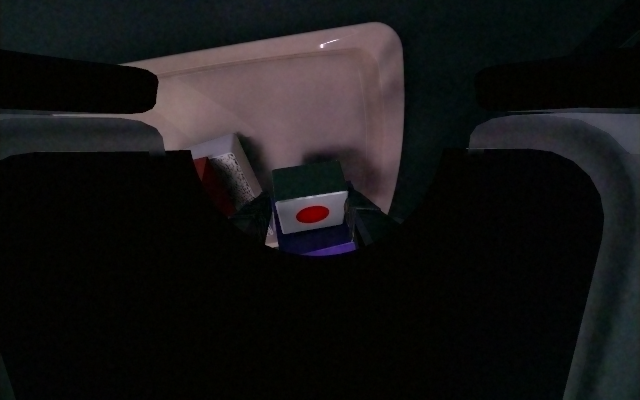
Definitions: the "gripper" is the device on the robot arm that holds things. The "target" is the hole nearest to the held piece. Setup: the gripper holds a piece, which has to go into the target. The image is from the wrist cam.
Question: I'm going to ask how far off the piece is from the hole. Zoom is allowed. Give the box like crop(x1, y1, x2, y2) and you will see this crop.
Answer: crop(260, 150, 390, 280)
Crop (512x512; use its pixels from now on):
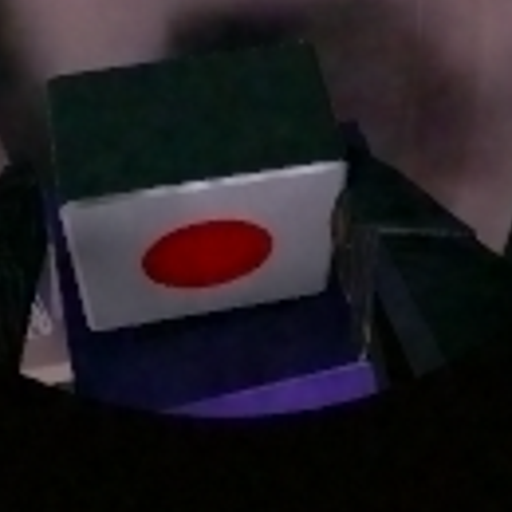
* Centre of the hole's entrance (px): (231, 257)
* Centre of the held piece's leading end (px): (199, 257)
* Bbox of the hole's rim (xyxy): [103, 174, 366, 346]
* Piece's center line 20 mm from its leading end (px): (193, 188)
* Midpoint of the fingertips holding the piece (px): (191, 167)
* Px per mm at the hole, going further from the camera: 5.5
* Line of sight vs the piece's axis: 30°
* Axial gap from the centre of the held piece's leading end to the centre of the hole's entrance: 1.3 mm
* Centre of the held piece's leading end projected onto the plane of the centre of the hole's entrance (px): (200, 261)
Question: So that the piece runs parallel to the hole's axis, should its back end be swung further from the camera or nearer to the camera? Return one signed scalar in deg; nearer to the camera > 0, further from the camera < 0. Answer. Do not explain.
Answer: 0
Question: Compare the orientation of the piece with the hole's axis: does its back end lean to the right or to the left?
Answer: Right
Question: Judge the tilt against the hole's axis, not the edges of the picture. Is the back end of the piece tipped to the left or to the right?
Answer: right
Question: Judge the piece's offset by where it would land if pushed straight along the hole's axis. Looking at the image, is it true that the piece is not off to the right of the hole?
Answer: Yes
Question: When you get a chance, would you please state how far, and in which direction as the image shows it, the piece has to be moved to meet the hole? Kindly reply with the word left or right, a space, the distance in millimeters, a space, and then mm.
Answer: right 5.0 mm
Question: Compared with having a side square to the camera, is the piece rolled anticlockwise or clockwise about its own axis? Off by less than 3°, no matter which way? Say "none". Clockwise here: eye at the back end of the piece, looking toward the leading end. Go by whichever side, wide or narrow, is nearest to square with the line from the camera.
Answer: Anticlockwise
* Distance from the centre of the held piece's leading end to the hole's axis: 5.0 mm
